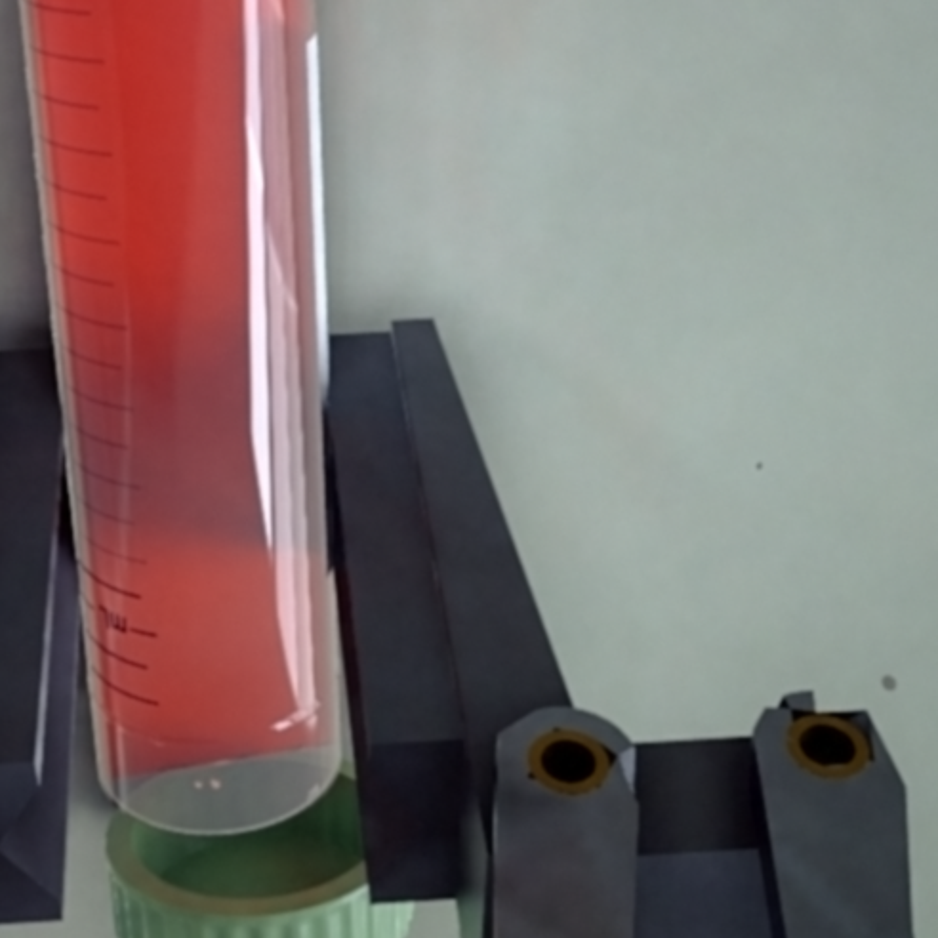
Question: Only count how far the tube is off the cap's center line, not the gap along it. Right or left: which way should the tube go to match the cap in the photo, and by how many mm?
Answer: Right, 3.6 mm

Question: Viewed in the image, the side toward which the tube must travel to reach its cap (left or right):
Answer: Right

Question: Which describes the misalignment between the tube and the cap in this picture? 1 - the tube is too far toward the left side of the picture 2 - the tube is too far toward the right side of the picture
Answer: 1

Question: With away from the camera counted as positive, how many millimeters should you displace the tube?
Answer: -4.4 mm

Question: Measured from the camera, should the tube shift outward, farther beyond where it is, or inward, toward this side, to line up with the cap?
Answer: Inward

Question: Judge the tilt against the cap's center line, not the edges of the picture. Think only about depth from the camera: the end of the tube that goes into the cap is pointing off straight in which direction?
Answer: Away from the camera

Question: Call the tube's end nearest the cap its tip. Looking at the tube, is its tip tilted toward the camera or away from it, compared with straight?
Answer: away
